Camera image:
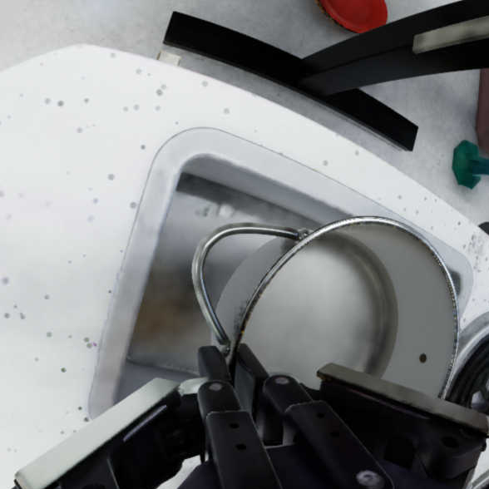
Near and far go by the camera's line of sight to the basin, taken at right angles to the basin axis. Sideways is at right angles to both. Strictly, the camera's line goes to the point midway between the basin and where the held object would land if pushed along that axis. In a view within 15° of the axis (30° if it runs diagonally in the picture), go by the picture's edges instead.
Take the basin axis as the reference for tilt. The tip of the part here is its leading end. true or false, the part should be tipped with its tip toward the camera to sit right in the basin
true
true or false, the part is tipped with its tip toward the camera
false
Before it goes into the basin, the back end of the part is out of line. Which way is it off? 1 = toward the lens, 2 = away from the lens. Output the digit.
1
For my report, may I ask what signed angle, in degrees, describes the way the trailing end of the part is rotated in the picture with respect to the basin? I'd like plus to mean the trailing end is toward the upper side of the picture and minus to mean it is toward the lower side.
+6°
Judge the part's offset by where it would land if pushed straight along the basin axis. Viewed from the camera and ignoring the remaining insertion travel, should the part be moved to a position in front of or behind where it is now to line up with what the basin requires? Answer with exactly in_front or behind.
behind
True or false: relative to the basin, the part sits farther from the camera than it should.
False
